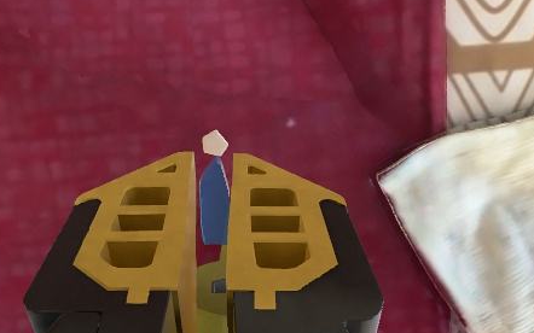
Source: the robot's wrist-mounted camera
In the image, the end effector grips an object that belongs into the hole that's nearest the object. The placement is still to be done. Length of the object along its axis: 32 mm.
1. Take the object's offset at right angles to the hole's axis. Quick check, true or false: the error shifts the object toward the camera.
True

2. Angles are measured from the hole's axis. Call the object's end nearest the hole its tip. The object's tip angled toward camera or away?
away

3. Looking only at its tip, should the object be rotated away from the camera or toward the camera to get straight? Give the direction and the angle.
Toward the camera, 23°

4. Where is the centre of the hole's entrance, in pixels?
(234, 285)

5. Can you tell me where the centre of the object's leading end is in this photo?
(216, 241)

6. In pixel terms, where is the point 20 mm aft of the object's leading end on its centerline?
(215, 192)

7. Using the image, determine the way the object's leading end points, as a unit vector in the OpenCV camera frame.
[0.03, 0.83, 0.55]

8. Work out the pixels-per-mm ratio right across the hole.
3.3

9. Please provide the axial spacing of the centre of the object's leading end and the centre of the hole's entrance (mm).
17.2

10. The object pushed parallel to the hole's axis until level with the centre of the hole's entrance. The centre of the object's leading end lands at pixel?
(218, 295)

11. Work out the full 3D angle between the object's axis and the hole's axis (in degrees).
23
